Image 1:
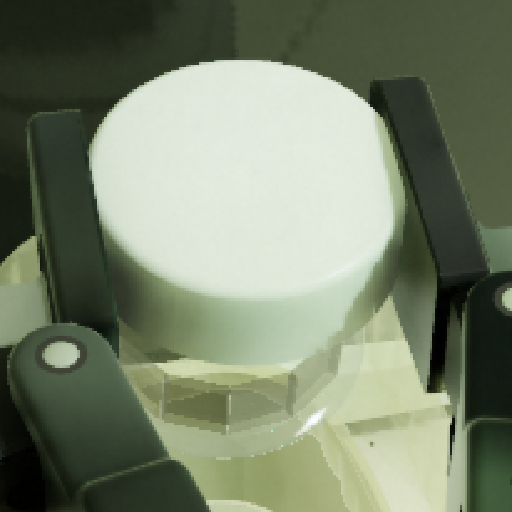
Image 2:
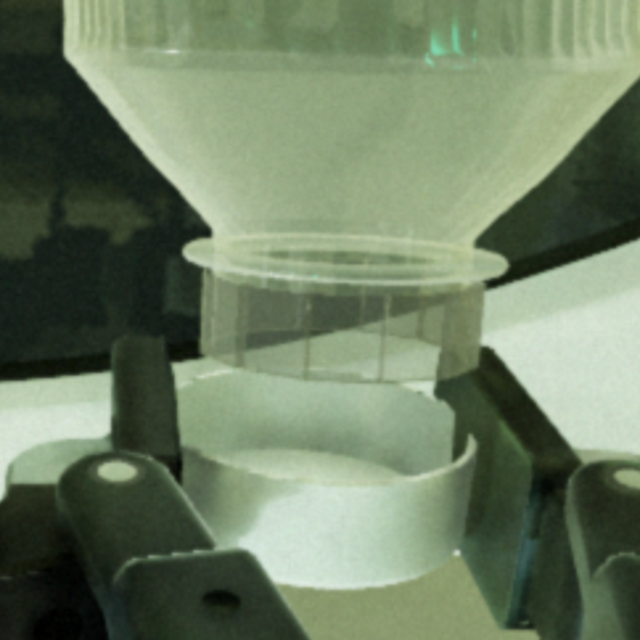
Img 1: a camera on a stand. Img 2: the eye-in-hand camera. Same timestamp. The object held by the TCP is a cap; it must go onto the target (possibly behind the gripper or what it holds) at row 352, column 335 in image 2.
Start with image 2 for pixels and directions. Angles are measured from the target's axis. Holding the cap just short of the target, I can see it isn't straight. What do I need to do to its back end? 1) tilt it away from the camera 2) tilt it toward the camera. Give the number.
2
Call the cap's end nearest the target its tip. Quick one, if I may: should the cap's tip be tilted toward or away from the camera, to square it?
Away
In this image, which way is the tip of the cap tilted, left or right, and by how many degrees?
Right, 2 degrees
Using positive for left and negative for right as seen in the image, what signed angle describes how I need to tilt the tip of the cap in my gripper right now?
2°
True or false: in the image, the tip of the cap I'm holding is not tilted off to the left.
True
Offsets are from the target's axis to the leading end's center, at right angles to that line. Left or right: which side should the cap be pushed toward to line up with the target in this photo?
right
